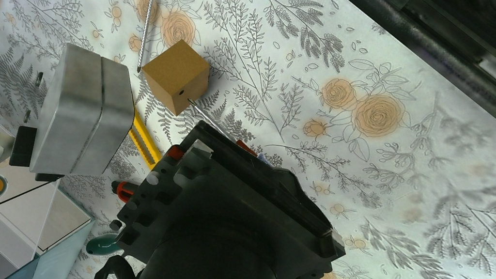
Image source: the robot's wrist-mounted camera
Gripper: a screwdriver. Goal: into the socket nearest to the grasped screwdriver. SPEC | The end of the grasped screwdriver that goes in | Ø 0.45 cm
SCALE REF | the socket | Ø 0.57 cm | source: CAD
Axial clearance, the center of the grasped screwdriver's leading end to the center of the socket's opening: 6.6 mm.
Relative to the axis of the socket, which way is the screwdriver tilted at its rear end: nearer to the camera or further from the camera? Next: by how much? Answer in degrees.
further, 4°
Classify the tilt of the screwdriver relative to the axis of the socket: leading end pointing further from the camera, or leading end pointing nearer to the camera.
nearer
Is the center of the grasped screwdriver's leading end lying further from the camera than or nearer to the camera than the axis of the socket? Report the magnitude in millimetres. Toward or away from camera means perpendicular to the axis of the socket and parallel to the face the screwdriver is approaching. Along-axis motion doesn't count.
Hard to tell from this view: probably between 2.0 mm nearer and 8.0 mm further. I'd look again from closer, or from another side.
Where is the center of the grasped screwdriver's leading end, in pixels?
(187, 98)
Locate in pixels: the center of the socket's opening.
(181, 92)
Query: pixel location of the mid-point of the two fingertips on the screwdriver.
(273, 175)
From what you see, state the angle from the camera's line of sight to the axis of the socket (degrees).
69°
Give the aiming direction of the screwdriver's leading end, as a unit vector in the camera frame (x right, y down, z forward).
[-0.73, -0.68, -0.06]
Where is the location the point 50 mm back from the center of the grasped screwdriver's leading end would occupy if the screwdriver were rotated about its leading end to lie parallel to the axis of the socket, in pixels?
(228, 137)
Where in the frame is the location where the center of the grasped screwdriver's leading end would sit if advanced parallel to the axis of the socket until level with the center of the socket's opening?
(182, 93)
